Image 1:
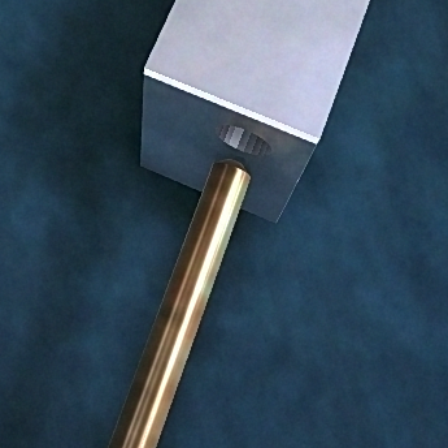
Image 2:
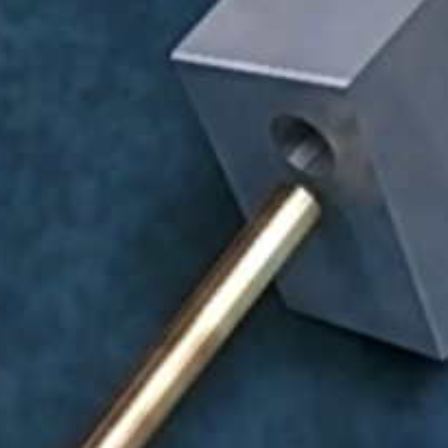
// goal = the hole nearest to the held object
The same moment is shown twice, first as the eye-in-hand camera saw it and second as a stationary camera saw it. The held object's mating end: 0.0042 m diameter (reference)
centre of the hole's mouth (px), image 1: x=243, y=140
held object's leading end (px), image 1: x=234, y=162
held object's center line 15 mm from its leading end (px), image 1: x=185, y=299
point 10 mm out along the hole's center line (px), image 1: x=207, y=229
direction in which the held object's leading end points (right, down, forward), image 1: [0.37, -0.84, 0.39]
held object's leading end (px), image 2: x=305, y=191
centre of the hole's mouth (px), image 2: x=302, y=146
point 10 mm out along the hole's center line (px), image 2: x=221, y=238
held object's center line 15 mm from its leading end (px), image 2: x=193, y=337
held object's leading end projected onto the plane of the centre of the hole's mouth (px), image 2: x=315, y=179
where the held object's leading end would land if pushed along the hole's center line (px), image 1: x=239, y=151

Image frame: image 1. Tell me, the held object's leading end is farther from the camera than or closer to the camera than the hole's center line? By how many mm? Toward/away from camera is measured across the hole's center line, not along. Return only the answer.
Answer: 3 mm farther

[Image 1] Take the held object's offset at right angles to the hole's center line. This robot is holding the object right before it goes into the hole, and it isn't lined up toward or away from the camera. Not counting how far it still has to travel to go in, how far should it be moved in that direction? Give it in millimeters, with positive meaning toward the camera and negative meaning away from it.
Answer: +3 mm

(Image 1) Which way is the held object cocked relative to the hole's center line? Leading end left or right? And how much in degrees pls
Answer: 2° left

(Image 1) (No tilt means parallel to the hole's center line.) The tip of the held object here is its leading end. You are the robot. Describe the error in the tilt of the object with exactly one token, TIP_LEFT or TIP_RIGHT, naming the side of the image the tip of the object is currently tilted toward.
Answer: TIP_LEFT

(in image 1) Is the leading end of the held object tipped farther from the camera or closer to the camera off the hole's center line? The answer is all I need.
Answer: closer

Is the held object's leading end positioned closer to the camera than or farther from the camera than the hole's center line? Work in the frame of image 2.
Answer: farther
